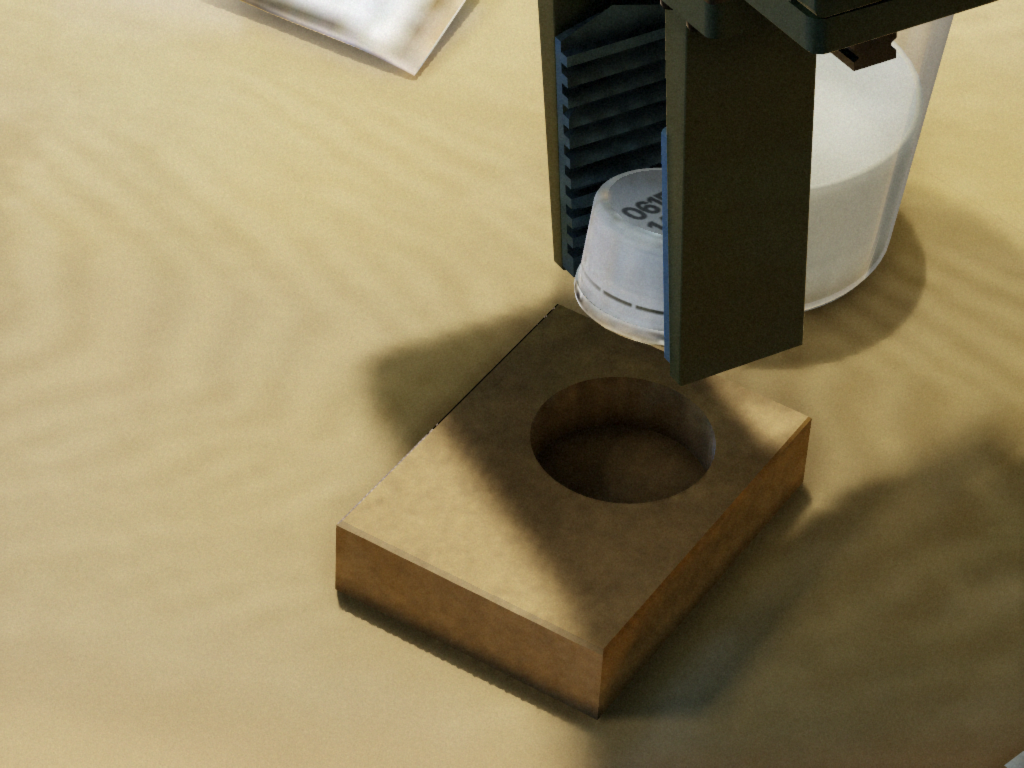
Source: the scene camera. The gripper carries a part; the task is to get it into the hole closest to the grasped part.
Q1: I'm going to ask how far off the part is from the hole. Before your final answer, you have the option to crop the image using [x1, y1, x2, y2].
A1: [450, 180, 830, 560]
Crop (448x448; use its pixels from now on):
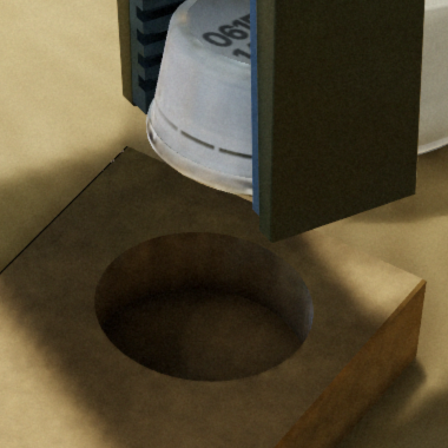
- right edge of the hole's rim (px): [313, 315]
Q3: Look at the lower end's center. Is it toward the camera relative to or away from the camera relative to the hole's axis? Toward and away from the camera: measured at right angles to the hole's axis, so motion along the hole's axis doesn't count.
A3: away
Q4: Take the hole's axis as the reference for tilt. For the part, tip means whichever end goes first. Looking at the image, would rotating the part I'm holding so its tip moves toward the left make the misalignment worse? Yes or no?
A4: Yes
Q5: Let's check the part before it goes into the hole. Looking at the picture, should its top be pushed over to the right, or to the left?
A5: Left
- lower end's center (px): [254, 146]
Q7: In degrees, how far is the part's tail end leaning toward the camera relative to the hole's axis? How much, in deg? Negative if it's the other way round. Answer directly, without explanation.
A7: -12
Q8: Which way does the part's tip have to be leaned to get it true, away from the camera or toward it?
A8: Away
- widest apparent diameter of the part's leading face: 220 px
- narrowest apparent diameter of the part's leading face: 105 px
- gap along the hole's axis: 29 mm
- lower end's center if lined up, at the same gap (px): [217, 156]
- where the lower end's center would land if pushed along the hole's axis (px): [240, 295]
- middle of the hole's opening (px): [203, 305]
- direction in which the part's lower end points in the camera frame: [-0.11, 0.86, 0.50]
